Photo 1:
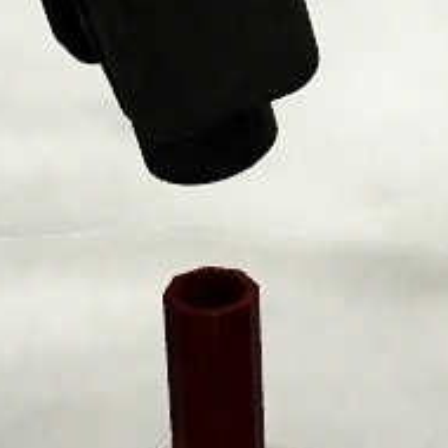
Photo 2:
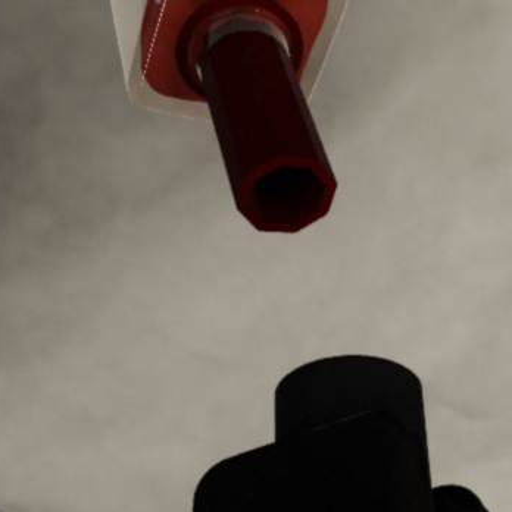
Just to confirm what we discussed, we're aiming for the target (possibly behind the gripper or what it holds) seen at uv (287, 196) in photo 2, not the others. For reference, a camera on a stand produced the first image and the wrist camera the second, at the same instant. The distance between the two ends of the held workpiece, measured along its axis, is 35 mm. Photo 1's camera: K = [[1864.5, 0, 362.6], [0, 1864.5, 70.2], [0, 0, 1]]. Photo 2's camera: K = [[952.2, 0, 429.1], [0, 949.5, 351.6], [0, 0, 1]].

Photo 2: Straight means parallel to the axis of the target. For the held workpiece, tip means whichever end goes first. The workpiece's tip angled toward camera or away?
toward
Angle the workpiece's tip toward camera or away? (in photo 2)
away
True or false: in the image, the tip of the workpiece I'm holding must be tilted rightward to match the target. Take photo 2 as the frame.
False
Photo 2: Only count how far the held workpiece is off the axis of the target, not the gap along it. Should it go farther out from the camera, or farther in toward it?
Farther in toward the camera, 8.3 mm.
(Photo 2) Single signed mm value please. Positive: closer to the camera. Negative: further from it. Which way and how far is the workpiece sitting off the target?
-8.3
